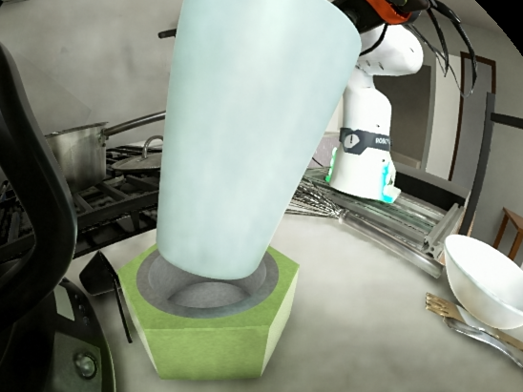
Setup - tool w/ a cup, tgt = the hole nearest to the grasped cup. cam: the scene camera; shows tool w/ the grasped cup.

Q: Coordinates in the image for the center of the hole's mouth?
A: (206, 267)
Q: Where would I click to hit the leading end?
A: (206, 253)
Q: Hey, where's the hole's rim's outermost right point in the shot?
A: (265, 263)
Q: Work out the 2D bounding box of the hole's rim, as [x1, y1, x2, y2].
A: [148, 239, 266, 307]
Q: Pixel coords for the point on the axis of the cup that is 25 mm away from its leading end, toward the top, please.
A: (218, 211)
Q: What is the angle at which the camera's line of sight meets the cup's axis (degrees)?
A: 65
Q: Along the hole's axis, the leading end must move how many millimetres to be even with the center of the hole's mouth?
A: 9 mm
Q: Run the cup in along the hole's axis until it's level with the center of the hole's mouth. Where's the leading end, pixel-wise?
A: (207, 267)
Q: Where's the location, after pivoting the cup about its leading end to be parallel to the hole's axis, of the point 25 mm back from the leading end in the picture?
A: (204, 211)
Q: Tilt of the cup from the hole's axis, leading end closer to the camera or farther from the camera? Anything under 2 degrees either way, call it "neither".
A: closer
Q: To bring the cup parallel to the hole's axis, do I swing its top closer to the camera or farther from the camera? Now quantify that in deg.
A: 5 degrees closer
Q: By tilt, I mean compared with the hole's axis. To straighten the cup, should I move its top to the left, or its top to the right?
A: Top to the left
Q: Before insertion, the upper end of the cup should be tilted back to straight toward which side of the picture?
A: Left
